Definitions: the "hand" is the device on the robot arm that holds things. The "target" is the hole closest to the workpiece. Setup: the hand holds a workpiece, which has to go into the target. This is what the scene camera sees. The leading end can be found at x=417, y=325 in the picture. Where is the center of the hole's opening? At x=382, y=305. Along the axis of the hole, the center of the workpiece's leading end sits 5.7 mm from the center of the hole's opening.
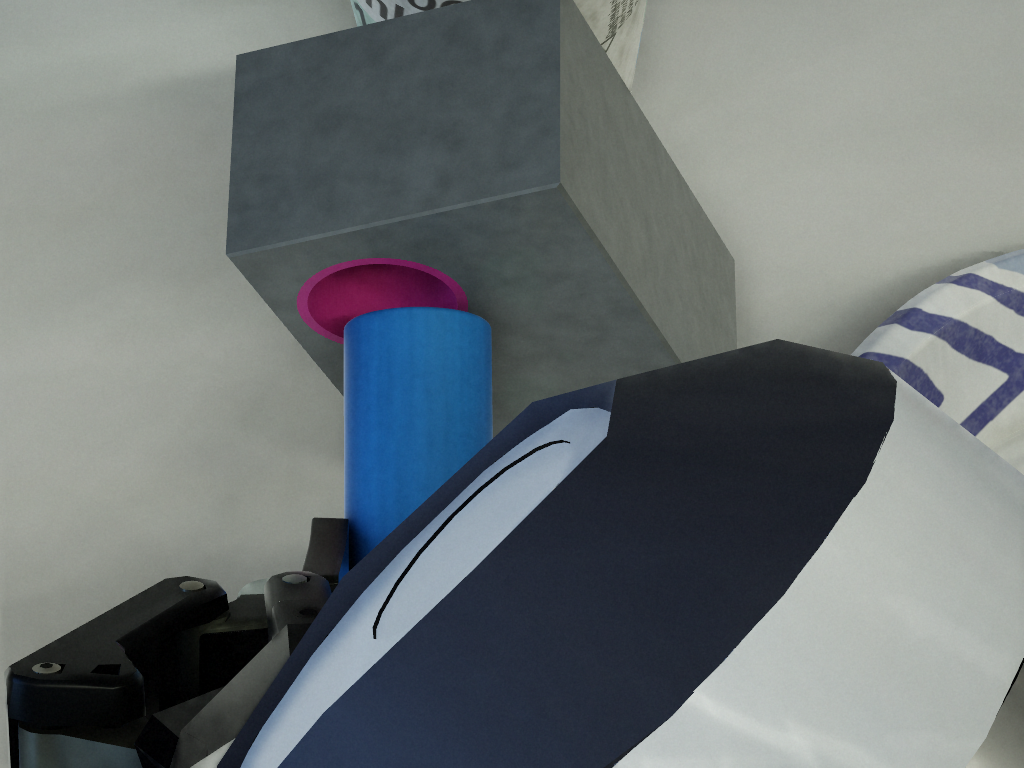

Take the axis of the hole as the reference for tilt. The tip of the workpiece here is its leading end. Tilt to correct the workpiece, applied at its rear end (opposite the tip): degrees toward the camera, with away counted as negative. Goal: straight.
16°
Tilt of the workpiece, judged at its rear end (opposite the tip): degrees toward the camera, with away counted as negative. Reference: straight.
-16°
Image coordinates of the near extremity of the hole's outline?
x=383, y=264
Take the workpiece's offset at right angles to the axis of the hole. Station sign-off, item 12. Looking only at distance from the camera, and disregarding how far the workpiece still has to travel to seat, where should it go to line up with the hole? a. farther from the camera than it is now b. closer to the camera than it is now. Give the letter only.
a
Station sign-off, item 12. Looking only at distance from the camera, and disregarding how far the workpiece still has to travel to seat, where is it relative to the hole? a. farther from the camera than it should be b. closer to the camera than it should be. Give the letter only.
b
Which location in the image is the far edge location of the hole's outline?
x=381, y=344
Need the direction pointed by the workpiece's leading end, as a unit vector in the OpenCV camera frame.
[-0.01, -0.97, 0.26]
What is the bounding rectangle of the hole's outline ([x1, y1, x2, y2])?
[307, 264, 457, 344]
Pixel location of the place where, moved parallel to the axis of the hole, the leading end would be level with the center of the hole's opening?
x=418, y=301
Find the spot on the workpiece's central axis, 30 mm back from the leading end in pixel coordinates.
x=418, y=472
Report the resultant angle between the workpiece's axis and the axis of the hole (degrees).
17°
